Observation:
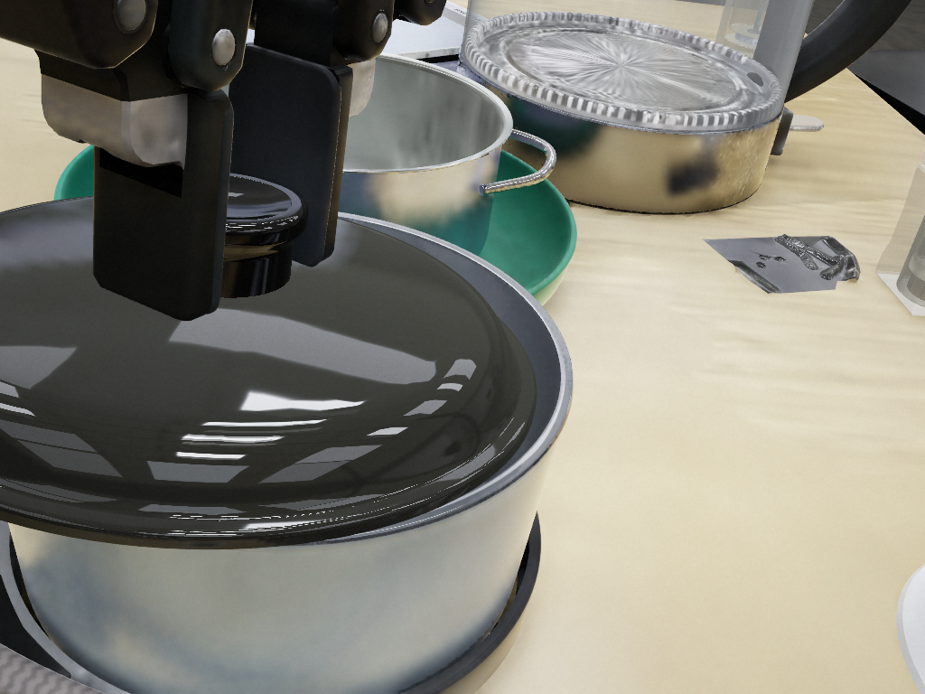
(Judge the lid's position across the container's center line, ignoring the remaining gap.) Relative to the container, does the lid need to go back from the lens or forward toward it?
Back from the lens, 21.6 mm.
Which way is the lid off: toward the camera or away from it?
Toward the camera, 21.6 mm.
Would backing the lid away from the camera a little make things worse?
No
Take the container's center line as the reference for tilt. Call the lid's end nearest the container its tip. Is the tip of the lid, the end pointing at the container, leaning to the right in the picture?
No
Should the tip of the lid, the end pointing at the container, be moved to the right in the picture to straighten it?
Yes
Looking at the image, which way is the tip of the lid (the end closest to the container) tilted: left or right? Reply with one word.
left
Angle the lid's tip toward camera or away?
away
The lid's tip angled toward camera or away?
toward
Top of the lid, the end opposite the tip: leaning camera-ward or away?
Away
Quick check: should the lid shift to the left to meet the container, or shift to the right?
It should shift to the right.
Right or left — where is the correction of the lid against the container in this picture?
Right
